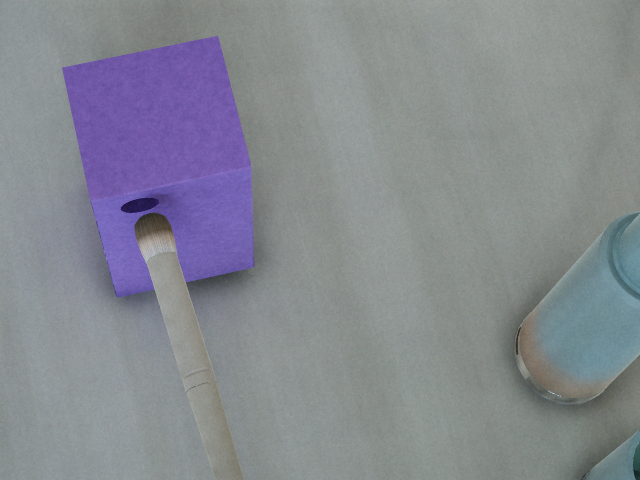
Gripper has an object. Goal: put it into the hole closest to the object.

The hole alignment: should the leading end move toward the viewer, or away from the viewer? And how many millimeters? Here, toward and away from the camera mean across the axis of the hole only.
Away, 6.3 mm
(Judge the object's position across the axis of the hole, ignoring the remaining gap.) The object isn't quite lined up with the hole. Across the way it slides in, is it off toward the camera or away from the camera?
toward
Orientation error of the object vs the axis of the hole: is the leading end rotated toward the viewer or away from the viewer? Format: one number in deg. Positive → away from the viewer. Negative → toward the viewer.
-3.3
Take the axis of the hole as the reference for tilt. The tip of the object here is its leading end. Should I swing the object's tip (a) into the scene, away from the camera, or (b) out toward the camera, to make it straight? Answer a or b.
a
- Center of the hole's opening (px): (139, 205)
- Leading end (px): (148, 215)
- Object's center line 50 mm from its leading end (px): (200, 384)
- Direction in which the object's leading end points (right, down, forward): [-0.31, -0.90, 0.29]
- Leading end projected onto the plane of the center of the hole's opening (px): (143, 195)
